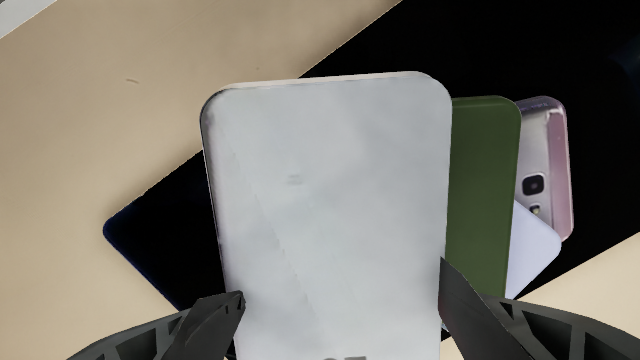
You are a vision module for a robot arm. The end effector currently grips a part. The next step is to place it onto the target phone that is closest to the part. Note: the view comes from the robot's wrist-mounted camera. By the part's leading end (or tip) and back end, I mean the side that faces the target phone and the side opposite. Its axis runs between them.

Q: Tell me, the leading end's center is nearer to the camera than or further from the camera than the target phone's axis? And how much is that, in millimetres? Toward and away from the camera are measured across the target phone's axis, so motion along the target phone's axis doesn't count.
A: nearer, 20.5 mm

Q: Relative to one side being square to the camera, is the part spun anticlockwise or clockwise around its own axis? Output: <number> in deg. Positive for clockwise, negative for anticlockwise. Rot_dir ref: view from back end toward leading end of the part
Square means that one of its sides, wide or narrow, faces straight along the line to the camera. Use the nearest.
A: +1

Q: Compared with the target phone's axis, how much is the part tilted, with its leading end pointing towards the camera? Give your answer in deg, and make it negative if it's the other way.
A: +1

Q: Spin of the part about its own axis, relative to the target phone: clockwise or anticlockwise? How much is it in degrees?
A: 0°
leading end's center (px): (333, 275)
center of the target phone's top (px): (430, 226)
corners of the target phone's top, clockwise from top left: (342, 111), (525, 98), (504, 322), (353, 331)
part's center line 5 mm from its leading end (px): (334, 285)
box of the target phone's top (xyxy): [342, 98, 525, 331]
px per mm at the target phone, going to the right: 2.6
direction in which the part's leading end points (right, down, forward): [-0.02, -0.37, 0.93]

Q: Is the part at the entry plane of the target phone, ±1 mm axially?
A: no
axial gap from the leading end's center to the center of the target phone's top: 47.7 mm
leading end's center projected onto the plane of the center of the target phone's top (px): (329, 207)
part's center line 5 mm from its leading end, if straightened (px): (334, 285)
